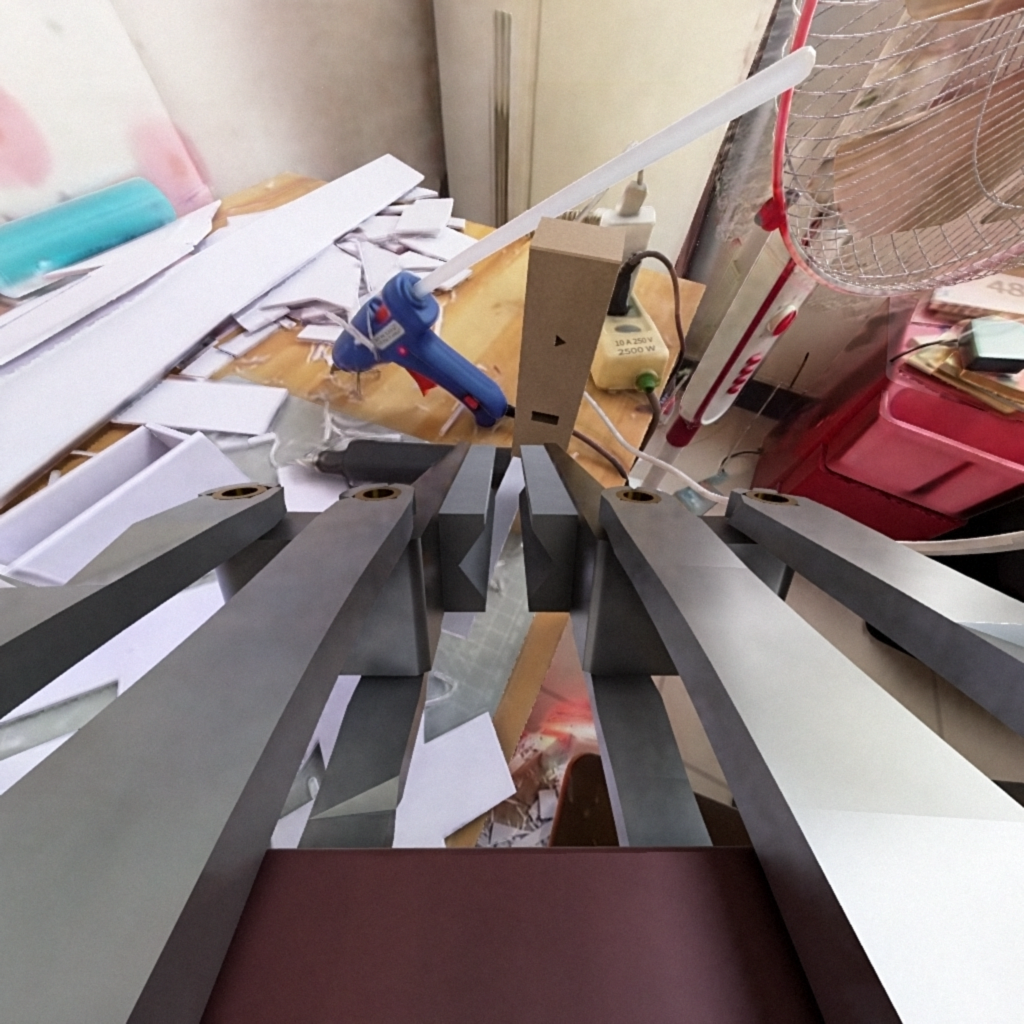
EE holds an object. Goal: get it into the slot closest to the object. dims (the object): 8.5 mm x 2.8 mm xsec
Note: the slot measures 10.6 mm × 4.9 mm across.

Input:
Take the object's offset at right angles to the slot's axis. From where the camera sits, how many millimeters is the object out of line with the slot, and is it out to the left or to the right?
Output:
3.5 mm, to the left
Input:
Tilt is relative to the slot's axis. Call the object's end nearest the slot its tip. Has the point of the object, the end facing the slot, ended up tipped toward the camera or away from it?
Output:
Away from it
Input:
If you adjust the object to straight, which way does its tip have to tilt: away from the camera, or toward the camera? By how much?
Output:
Toward the camera, 3.9 degrees
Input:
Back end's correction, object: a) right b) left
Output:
a
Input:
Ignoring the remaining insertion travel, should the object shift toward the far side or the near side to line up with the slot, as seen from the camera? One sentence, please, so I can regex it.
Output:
It should shift toward the near side.
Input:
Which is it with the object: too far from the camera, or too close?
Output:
Too far from the camera, 3.3 mm.
